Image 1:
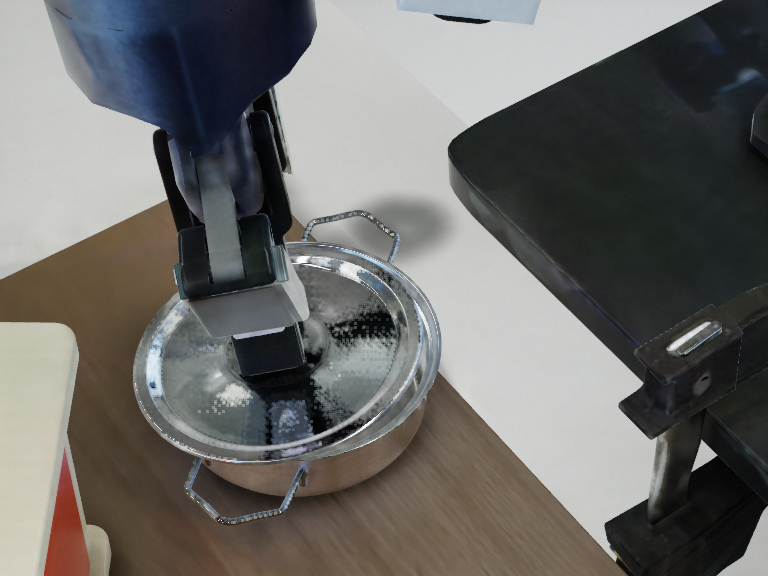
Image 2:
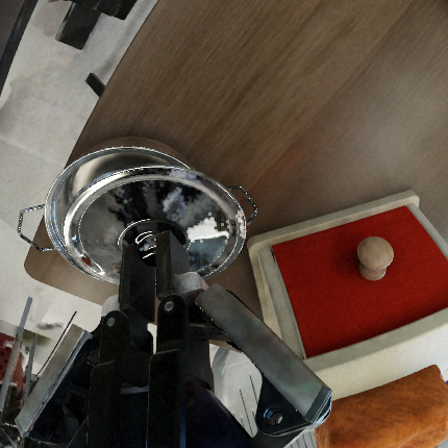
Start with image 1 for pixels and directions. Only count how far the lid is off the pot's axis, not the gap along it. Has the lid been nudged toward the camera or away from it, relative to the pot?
Toward it
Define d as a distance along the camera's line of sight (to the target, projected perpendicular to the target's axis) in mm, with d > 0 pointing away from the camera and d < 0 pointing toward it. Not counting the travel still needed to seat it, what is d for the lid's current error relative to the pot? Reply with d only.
-12.0
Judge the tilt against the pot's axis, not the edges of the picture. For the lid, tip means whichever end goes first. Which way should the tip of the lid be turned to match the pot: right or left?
Left
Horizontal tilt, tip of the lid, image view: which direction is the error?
Right
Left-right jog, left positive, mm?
-6.3 mm
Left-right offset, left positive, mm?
6.3 mm
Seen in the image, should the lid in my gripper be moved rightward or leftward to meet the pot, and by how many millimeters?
Rightward, 6.3 mm
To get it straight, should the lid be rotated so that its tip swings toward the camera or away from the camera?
Away from the camera
